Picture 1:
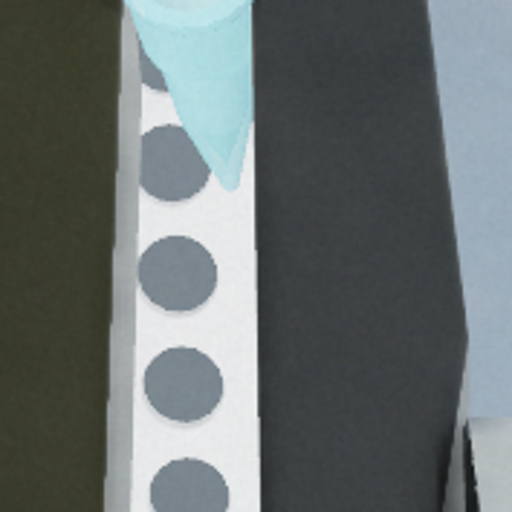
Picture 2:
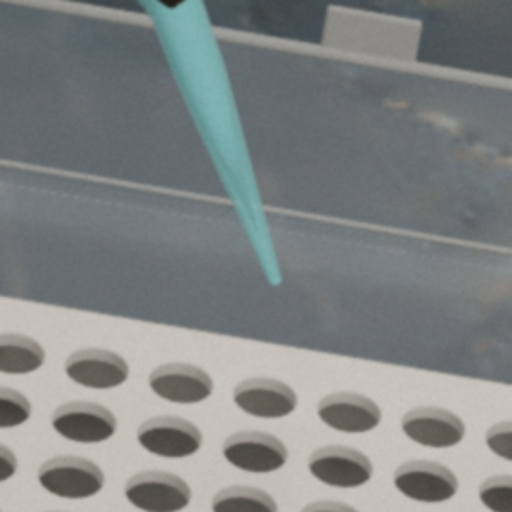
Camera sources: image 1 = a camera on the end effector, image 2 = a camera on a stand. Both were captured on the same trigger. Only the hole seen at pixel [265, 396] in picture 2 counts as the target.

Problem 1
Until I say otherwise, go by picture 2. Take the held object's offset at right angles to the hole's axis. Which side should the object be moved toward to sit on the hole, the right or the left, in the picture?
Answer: right
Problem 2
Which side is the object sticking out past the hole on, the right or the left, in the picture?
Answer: left
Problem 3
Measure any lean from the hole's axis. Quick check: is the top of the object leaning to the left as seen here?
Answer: Yes.
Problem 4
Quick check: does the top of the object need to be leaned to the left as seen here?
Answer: No.
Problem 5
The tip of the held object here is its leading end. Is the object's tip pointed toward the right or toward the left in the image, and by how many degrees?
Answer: Toward the right, 24°
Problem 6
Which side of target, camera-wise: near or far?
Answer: Far.
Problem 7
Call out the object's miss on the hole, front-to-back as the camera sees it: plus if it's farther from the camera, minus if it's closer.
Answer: +6.0 mm
